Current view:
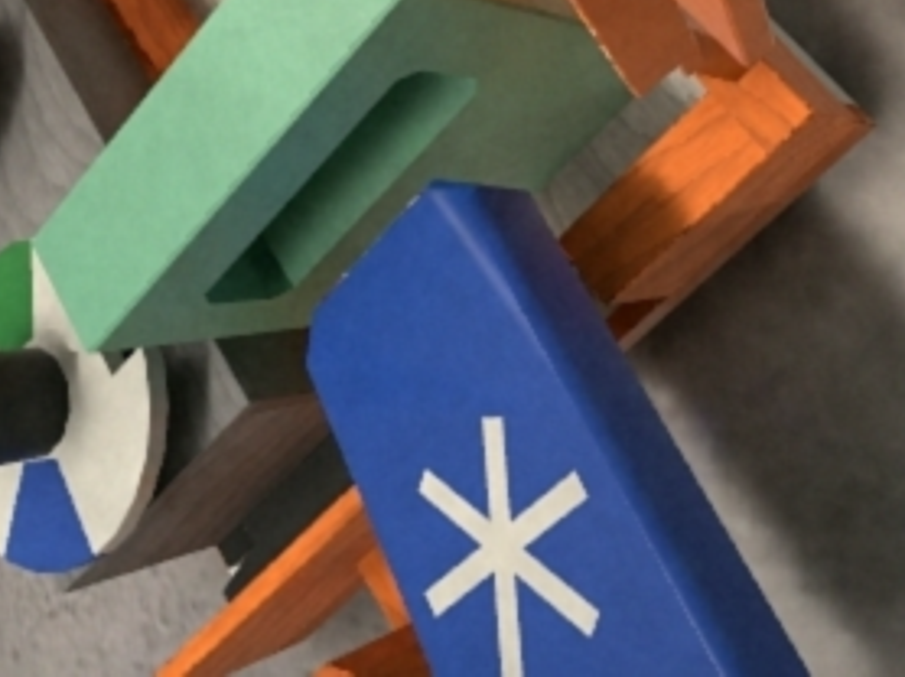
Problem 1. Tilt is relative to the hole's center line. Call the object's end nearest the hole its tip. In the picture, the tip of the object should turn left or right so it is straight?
left
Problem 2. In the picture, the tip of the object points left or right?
right
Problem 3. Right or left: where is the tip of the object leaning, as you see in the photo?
right
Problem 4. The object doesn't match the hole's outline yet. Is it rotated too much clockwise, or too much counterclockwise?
It's rotated too much counterclockwise.
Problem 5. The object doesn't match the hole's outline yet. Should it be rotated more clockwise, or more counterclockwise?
It should be rotated more clockwise.
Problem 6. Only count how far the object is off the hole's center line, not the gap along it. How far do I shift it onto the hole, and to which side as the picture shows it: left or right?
2.2 mm to the left
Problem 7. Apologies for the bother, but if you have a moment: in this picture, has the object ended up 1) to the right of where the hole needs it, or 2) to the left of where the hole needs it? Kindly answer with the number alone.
1
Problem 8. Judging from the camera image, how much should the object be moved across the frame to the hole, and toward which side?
2.2 mm toward the left
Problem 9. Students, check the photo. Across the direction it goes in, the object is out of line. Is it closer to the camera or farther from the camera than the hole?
Farther
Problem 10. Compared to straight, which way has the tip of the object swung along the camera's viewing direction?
Away from the camera
